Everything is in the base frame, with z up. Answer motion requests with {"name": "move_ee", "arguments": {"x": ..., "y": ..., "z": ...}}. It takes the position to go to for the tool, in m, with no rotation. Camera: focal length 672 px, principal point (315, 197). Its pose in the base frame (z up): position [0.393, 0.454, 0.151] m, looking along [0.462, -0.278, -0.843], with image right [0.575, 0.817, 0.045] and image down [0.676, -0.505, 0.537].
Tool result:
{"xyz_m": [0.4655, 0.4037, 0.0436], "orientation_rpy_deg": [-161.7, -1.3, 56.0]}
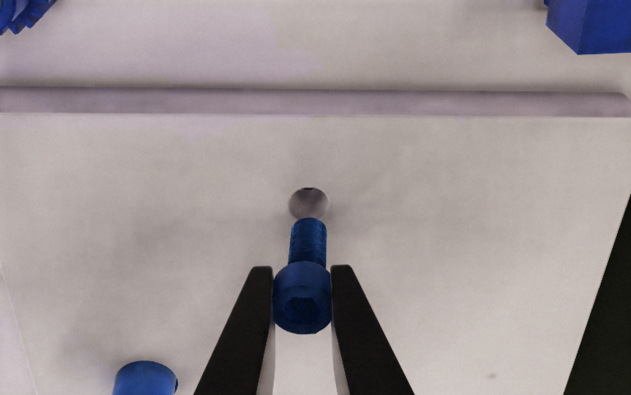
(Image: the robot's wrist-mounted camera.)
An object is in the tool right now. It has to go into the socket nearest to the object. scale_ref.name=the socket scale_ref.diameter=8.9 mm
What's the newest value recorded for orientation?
[-161.7, -1.3, 56.0]
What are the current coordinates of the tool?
[0.4655, 0.4037, 0.0436]
